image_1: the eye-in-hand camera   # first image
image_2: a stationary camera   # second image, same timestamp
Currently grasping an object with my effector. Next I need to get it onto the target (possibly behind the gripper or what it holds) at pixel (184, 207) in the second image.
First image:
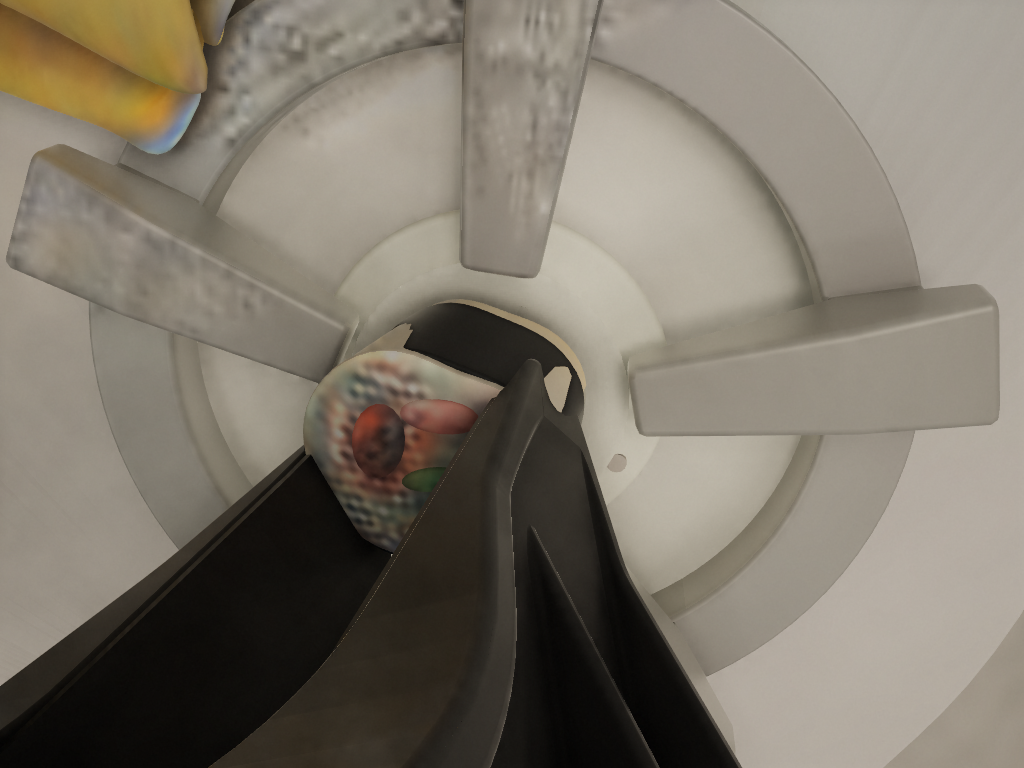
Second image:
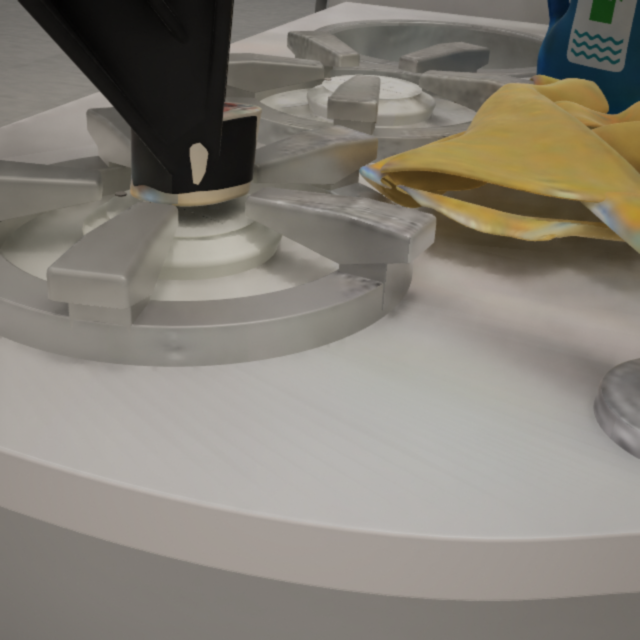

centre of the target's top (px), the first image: (486, 398)
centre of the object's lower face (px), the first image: (483, 396)
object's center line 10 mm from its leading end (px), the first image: (467, 432)
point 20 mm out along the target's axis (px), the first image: (466, 459)
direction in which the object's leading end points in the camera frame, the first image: [0.20, -0.49, 0.85]
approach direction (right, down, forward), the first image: [0.11, -0.40, 0.91]
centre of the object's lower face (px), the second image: (190, 194)
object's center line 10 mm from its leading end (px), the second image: (188, 158)
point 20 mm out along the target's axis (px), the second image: (183, 136)
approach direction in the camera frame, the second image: [-0.05, 0.89, 0.45]
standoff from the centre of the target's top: 4 mm
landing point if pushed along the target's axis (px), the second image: (190, 208)
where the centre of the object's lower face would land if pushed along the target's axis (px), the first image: (487, 385)
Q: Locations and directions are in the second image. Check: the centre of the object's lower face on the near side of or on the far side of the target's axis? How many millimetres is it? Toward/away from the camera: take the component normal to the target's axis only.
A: 1 mm to the near side
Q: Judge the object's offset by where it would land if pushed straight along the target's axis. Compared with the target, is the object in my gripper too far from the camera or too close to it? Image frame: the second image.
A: It's too close to the camera.
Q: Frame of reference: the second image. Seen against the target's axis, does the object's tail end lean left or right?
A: left
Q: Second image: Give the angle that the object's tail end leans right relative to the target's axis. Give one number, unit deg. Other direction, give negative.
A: -3
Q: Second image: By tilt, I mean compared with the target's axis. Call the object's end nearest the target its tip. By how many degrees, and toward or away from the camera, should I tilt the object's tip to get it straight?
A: 7 degrees, away from the camera.
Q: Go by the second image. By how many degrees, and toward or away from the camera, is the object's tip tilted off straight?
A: 7 degrees, toward the camera.
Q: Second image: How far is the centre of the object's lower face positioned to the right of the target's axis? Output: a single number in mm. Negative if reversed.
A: +2
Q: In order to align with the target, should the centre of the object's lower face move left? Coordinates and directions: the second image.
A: yes
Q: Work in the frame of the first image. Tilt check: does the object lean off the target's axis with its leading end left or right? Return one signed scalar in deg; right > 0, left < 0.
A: +3
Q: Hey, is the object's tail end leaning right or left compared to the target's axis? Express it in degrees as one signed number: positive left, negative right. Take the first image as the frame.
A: +3
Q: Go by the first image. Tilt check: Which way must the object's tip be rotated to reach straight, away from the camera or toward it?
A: The tip must be rotated 7° away from the camera.
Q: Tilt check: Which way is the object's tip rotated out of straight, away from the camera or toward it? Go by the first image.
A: The tip is rotated 7° toward the camera.
